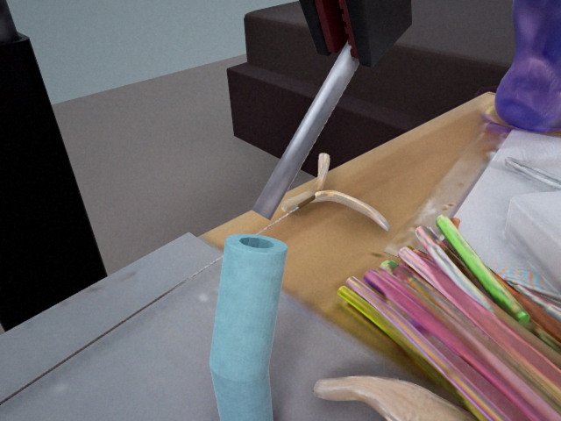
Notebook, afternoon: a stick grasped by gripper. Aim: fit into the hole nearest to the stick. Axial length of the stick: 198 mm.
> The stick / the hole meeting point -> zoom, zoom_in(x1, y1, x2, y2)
zoom_in(210, 110, 370, 270)
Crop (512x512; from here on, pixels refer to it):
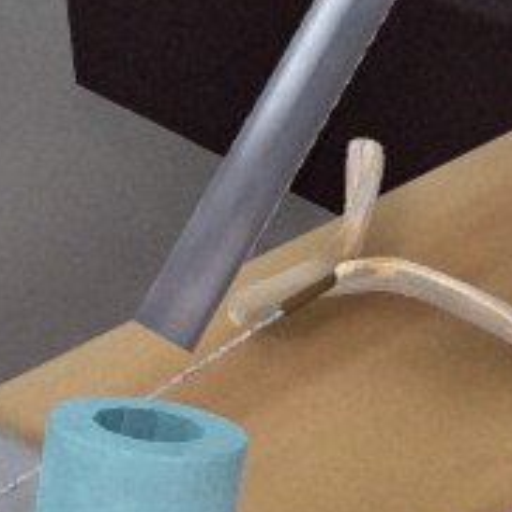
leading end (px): [162, 338]
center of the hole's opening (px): [149, 424]
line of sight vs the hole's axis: 74°
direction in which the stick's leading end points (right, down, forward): [-0.49, 0.87, -0.01]
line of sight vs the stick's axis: 89°
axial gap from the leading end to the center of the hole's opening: 9 mm
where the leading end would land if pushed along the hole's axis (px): [149, 425]
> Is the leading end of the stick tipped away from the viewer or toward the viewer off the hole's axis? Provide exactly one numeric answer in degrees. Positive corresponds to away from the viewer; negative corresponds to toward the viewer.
-11
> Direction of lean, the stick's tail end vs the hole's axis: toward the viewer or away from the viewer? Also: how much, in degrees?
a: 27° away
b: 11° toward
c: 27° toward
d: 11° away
d
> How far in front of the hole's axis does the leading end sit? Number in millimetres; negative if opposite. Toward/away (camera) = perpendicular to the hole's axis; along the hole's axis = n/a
0
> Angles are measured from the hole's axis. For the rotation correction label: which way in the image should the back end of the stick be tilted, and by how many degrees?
Left, 21°
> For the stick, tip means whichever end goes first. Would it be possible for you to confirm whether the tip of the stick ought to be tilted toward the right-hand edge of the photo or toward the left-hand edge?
It ought to be tilted toward the right-hand edge.
